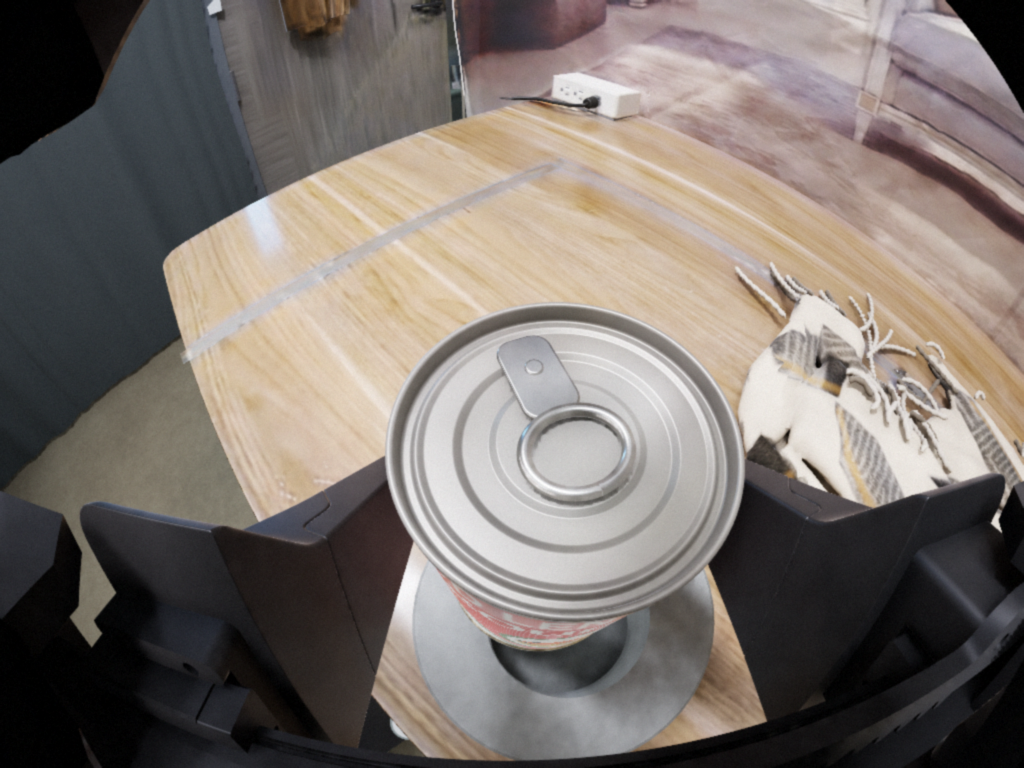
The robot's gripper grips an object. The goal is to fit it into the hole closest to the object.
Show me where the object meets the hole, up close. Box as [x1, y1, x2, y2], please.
[280, 280, 760, 760]
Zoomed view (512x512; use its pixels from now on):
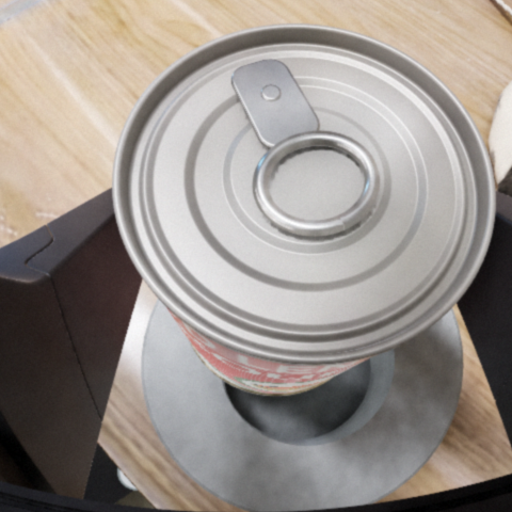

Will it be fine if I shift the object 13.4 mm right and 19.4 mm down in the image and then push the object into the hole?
Yes. It's already straight, so go ahead.
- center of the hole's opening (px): [309, 360]
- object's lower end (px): [276, 304]
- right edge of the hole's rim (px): [394, 354]
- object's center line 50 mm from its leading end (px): [287, 260]
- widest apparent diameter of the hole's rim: 175 px
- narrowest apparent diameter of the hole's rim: 167 px
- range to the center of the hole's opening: 18.7 cm
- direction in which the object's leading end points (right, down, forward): [0.00, 0.61, 0.80]
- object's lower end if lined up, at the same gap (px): [315, 356]
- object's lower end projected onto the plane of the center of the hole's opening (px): [273, 313]
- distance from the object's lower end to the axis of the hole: 23.6 mm
